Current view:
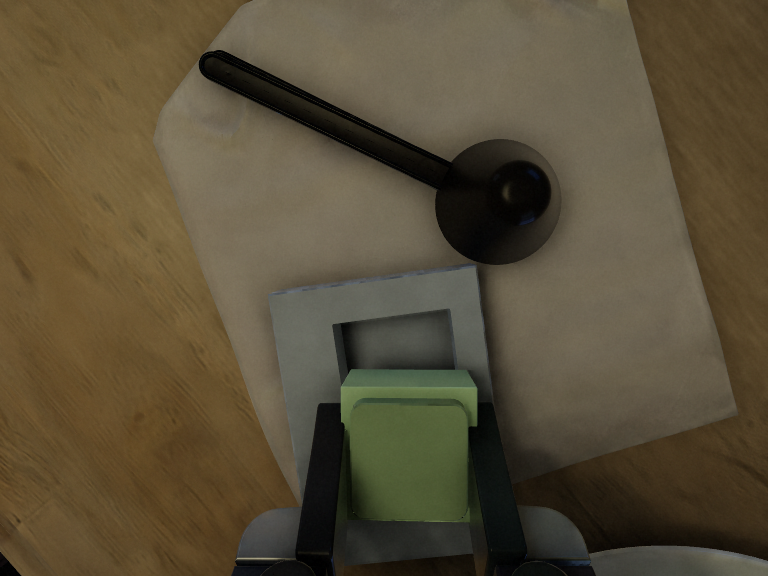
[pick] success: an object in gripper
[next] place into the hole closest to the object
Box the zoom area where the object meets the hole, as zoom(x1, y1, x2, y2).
zoom(210, 216, 570, 576)
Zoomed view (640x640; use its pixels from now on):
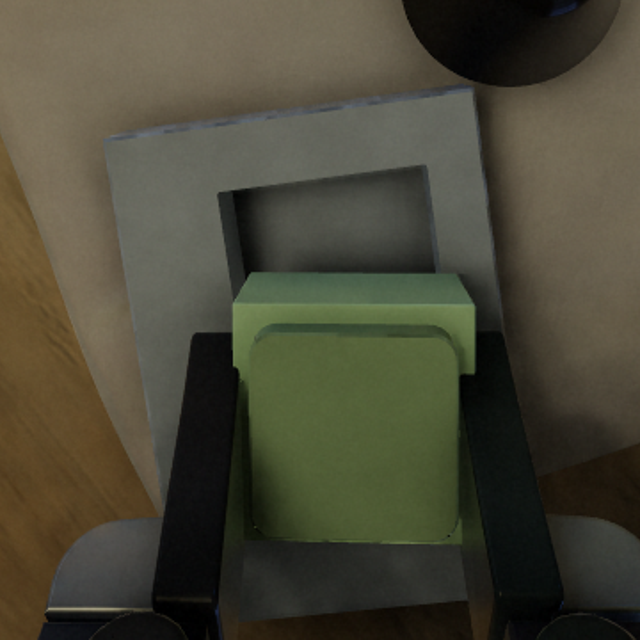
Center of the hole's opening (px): [335, 281]
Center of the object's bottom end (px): [353, 375]
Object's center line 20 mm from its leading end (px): [353, 425]
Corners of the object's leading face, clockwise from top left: [249, 271], [457, 273], [457, 479], [251, 475]
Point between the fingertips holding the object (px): [350, 371]
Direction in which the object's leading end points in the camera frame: [0.05, -0.03, 1.00]
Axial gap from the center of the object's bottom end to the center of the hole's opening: 4.4 mm
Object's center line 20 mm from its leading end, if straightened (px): [352, 434]
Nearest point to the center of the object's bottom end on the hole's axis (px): [335, 289]
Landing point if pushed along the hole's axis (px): [353, 364]
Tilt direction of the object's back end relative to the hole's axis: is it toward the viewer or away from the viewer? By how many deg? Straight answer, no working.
Toward, 3.2°
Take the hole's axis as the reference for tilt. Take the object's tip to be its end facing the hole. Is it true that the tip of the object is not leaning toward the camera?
Yes
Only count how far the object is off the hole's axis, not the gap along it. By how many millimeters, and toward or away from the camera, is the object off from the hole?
13.3 mm away from the camera.
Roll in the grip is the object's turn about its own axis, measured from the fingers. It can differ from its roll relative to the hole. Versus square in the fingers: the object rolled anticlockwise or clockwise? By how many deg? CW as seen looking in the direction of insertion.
Clockwise, 1.0°
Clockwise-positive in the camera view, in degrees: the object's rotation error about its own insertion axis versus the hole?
7.7°
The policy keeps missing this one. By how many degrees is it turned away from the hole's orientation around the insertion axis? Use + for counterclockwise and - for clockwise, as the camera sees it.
-7.7°
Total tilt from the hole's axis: 3.2°
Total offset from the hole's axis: 13.7 mm
